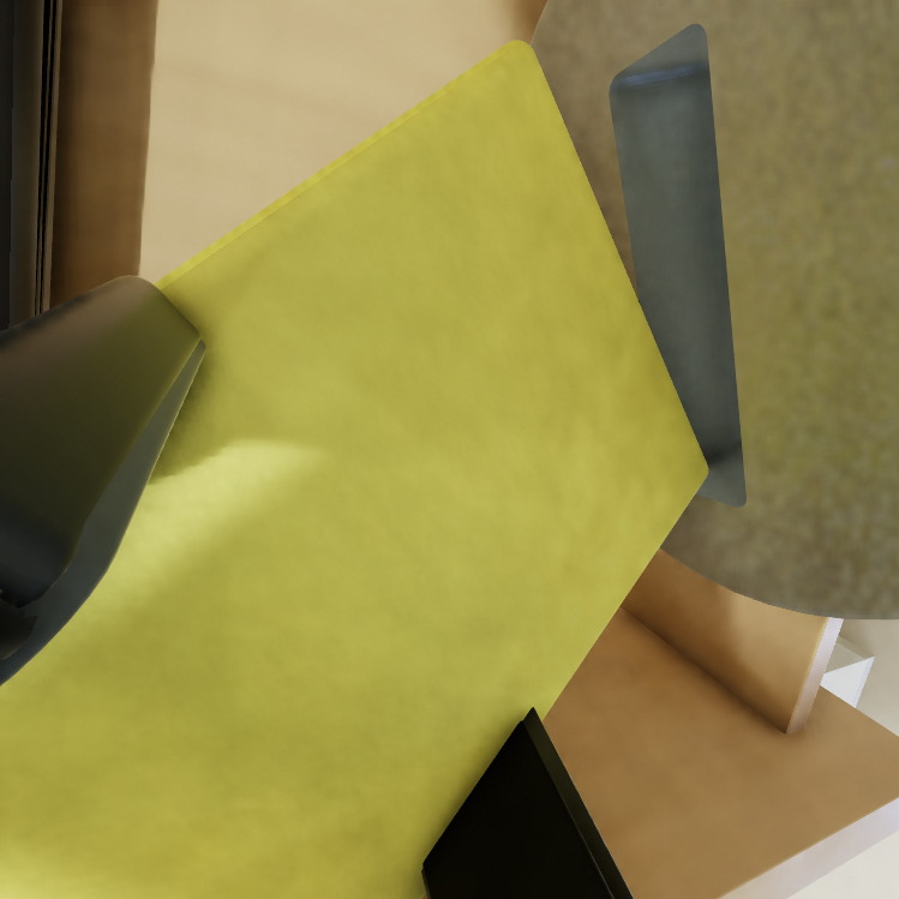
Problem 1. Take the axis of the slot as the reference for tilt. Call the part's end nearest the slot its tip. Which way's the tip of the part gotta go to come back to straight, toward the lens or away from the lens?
Toward
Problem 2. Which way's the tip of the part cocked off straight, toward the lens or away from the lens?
Away
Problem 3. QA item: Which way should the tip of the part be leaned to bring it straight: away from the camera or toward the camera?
The tip should be leaned 7° toward the camera.
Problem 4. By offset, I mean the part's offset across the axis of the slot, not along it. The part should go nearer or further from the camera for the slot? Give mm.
Nearer, 1.1 mm.
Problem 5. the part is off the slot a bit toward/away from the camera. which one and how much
away, 1.1 mm
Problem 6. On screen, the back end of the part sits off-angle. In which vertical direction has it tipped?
Down
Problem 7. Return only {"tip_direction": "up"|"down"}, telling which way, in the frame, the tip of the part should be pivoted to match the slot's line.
{"tip_direction": "down"}
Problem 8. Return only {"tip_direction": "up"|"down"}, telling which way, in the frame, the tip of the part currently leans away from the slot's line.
{"tip_direction": "up"}
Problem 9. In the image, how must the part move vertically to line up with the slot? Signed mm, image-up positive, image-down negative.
-4.5 mm
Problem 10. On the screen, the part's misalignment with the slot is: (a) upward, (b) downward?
(a) upward
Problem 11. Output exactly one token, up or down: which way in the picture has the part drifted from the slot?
up
